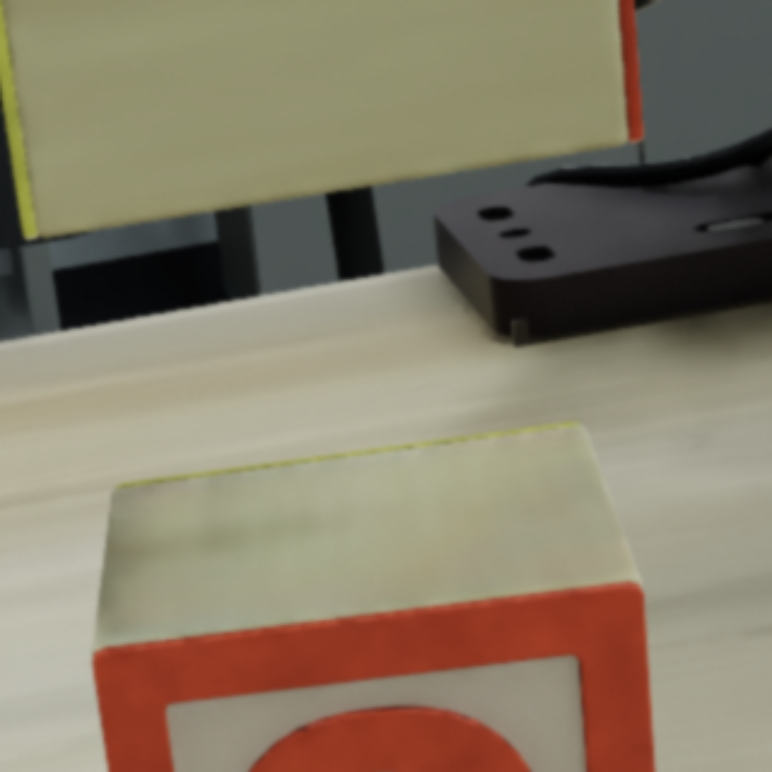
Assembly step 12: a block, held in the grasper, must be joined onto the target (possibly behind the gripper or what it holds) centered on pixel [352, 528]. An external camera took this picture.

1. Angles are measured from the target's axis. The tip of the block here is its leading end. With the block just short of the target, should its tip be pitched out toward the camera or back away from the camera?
Back away from the camera
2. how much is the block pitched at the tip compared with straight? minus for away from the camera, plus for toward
+2.6°
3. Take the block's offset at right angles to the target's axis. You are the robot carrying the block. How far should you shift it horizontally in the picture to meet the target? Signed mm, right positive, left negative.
-0.6 mm
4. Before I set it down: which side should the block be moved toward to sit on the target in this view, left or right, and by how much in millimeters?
Left, 0.6 millimeters
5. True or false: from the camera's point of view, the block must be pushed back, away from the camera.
True
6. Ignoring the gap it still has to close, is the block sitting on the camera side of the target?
Yes
